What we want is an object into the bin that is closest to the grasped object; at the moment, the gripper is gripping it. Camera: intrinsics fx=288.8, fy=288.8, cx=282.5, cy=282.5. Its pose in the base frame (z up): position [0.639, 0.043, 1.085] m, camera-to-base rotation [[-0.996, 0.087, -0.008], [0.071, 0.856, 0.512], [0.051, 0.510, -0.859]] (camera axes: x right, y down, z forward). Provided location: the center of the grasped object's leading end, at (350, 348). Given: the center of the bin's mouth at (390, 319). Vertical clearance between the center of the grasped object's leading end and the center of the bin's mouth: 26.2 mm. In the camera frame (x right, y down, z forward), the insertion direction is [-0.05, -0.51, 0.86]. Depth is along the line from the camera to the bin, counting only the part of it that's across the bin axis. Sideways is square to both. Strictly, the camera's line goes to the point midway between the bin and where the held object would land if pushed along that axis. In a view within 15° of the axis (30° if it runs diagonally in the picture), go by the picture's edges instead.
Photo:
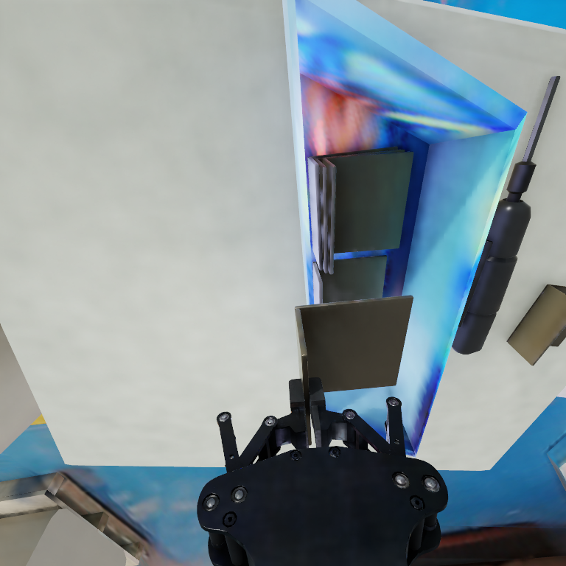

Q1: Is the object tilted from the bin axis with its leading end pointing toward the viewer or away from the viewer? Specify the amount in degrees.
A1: toward, 1.4 degrees

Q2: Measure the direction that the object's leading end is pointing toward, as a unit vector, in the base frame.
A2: [0.00, -0.03, -1.00]

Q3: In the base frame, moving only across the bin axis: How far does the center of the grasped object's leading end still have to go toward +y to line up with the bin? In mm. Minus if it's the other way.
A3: 0.5

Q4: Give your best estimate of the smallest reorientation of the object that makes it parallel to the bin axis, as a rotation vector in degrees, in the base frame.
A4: [2, 0, 0]

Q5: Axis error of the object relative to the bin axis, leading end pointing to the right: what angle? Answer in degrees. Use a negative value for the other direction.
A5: 0.8

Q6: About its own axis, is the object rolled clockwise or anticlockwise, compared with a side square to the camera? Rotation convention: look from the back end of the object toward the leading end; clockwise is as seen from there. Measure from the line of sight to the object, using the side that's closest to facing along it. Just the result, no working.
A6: clockwise

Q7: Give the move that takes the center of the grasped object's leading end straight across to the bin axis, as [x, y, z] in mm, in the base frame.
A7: [-36.8, 0.5, 0.0]
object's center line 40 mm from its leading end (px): (368, 401)
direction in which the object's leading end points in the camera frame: [-0.05, -0.53, 0.84]
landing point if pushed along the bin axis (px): (341, 323)
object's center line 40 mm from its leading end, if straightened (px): (368, 400)
